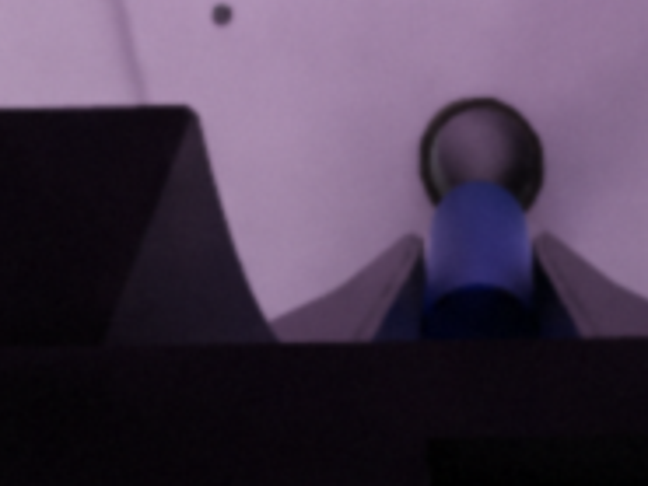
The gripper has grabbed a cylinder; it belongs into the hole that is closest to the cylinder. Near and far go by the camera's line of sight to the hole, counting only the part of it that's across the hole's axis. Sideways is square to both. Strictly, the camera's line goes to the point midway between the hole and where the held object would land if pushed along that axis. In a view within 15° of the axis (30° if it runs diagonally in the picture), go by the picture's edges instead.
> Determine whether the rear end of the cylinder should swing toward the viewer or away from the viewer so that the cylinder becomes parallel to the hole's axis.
Away

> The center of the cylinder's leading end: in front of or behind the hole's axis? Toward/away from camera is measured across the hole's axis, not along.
Behind

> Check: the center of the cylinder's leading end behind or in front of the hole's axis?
Behind

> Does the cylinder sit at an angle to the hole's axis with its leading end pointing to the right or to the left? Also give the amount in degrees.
6 degrees left

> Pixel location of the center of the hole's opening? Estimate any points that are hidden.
(481, 164)

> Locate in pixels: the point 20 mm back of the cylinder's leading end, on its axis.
(479, 273)

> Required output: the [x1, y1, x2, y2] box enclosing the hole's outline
[430, 110, 532, 219]

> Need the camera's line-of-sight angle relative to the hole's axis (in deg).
18

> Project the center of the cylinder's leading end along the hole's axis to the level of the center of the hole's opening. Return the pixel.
(482, 221)

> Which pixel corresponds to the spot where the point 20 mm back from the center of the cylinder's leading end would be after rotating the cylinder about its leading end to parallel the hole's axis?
(461, 281)
